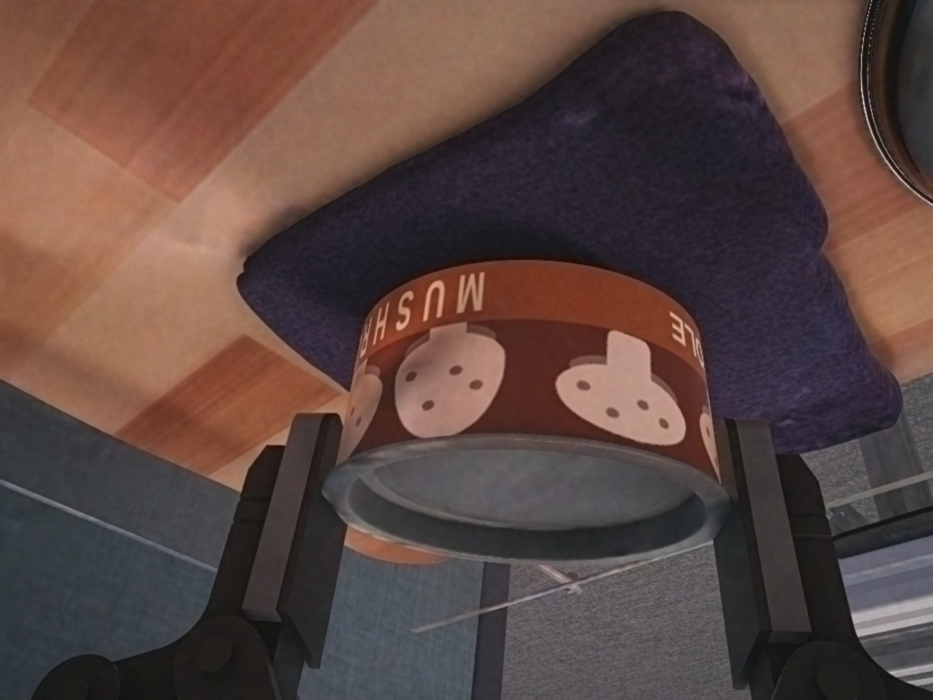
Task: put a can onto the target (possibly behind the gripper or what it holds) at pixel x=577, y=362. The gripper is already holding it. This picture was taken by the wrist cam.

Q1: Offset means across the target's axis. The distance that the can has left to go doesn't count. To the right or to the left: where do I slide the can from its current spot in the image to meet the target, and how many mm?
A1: To the right, 9.4 mm
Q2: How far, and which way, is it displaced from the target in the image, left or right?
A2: 9.4 mm left
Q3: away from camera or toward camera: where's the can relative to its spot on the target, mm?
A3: toward camera, 13.0 mm
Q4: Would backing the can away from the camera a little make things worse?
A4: No
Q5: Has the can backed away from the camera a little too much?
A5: No
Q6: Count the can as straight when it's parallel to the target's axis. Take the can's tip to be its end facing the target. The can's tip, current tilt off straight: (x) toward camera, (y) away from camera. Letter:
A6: x
